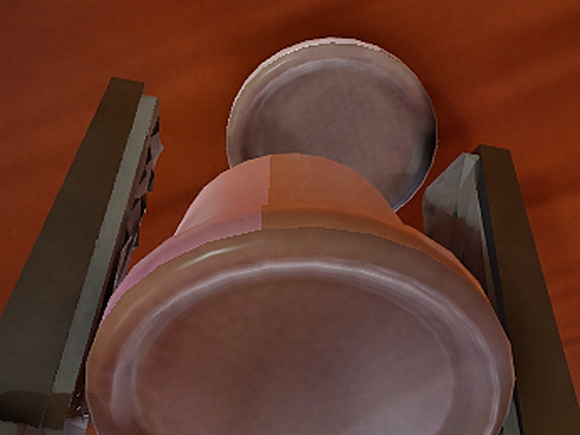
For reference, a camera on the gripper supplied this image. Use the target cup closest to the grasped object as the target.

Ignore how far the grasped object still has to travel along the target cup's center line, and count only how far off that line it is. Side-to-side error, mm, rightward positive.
-9.0 mm

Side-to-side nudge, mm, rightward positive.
9.0 mm
